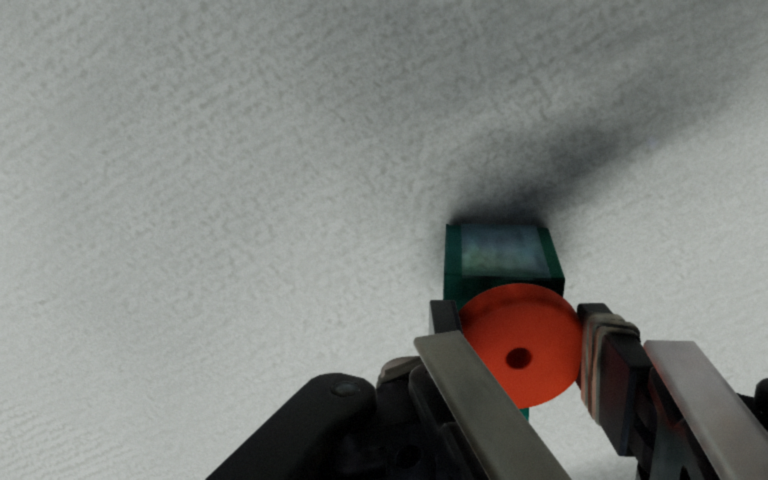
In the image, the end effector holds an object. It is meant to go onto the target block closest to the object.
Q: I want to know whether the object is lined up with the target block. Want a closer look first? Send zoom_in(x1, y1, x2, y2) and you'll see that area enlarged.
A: zoom_in(370, 200, 650, 480)
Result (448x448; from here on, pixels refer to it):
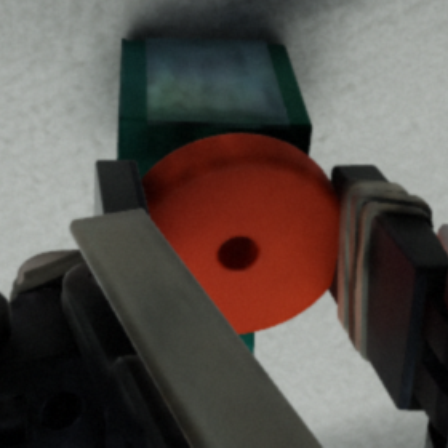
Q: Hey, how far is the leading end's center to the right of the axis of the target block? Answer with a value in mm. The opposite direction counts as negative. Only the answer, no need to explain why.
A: 2
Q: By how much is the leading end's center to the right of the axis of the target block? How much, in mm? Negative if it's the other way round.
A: 2
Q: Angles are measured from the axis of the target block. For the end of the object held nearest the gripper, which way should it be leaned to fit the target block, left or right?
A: left
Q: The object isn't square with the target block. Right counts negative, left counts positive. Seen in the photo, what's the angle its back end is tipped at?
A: -6°
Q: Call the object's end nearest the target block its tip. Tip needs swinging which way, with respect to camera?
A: Away from the camera.
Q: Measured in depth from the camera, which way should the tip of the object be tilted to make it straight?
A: Away from the camera
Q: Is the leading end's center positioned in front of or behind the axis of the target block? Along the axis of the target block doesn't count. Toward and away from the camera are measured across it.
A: in front
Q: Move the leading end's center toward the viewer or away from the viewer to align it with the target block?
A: away
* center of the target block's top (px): (211, 184)
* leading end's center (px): (227, 220)
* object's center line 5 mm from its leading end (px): (233, 238)
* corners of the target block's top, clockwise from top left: (119, 118), (313, 125), (299, 247), (116, 239)
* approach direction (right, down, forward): [0.11, -0.41, 0.91]
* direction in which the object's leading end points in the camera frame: [-0.01, -0.46, 0.89]
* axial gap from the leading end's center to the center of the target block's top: 16 mm
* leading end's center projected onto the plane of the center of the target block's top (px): (221, 172)
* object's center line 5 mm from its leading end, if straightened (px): (230, 236)
